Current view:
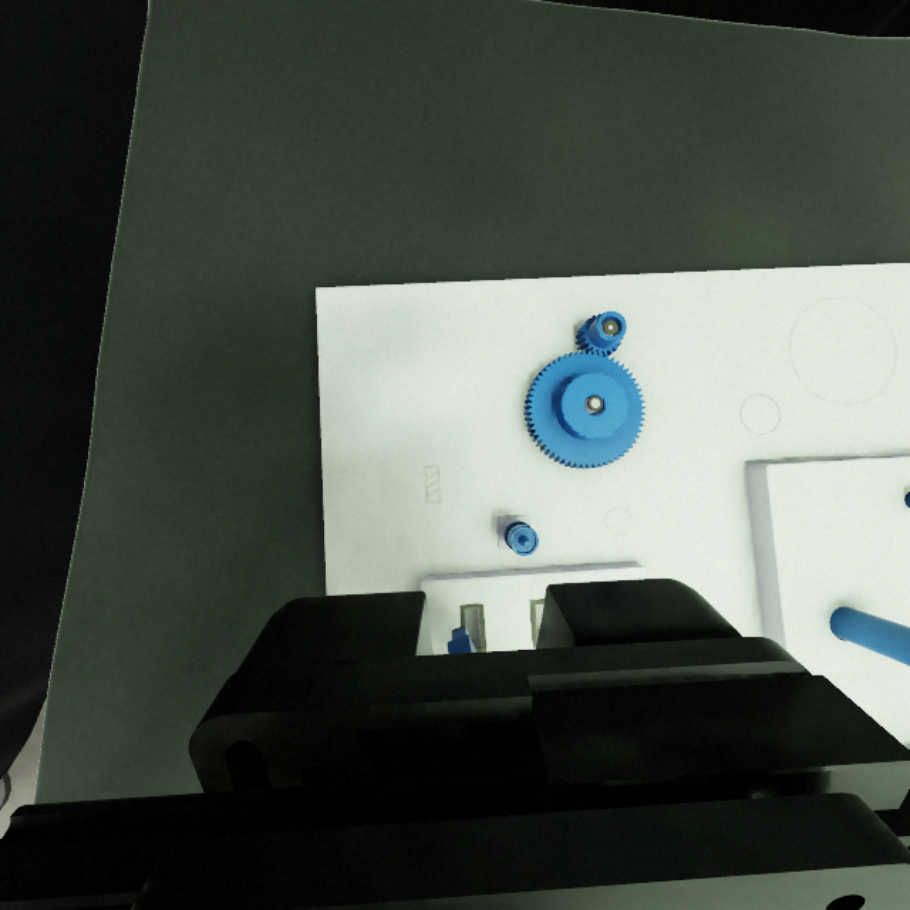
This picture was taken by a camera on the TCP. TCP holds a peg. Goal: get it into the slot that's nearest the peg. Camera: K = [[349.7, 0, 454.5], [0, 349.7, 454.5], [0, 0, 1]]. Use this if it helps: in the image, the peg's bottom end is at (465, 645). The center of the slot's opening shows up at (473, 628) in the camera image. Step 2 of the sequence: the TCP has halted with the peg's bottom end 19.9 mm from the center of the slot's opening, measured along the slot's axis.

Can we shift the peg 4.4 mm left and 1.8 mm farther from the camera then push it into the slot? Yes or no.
No. That move goes the wrong way. Tilt the peg's tail end 8° closer to the camera, pivoting on its leading end. Twist it 19° clockwise, as seen from its tail end. Shift the peg 4.4 mm right and 1.8 mm farther from the camera. Then guide it straight in.

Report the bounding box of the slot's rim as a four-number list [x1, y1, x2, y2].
[464, 608, 481, 649]

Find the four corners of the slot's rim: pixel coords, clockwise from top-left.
(464, 609), (479, 608), (481, 648), (466, 649)

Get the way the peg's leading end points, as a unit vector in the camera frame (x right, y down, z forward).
[-0.02, -0.09, 1.00]

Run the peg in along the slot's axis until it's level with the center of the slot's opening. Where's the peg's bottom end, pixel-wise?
(463, 626)

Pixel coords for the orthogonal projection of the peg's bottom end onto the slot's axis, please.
(476, 648)
